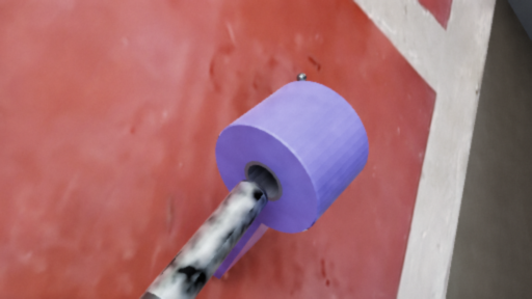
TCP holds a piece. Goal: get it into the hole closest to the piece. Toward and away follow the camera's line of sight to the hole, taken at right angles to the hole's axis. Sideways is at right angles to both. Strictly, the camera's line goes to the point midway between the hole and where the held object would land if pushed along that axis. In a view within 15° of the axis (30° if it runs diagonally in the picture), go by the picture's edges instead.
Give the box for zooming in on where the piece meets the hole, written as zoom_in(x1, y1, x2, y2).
zoom_in(150, 120, 300, 270)
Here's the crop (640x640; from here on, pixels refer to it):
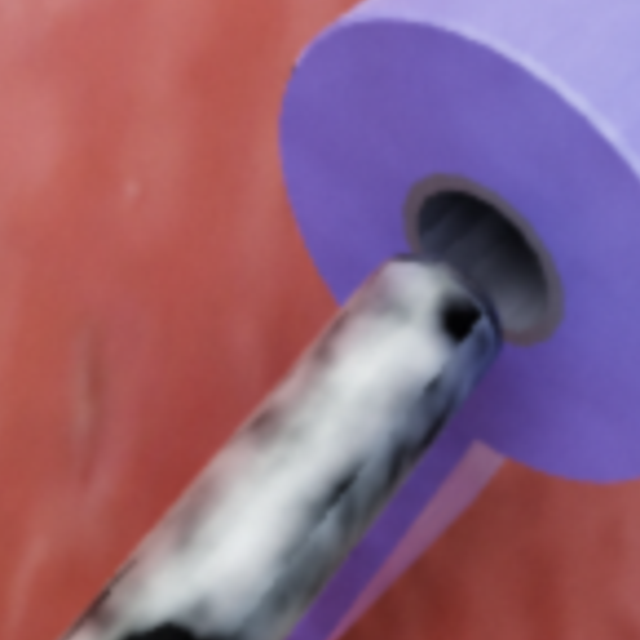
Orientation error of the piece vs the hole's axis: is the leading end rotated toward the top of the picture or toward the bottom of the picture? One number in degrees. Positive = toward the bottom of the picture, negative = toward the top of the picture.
-7
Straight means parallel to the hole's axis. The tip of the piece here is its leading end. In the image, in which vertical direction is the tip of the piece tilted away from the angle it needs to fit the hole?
Up
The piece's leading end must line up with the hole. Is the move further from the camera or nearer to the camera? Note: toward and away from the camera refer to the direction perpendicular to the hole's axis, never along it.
Nearer
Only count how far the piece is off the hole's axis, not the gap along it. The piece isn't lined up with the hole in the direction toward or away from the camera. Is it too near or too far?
Too far
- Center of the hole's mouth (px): x=481, y=261
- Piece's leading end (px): x=447, y=300
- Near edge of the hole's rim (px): x=518, y=227
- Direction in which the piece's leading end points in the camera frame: [0.51, -0.59, 0.62]
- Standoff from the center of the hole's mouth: 2.8 mm
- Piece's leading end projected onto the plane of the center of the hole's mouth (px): x=475, y=275
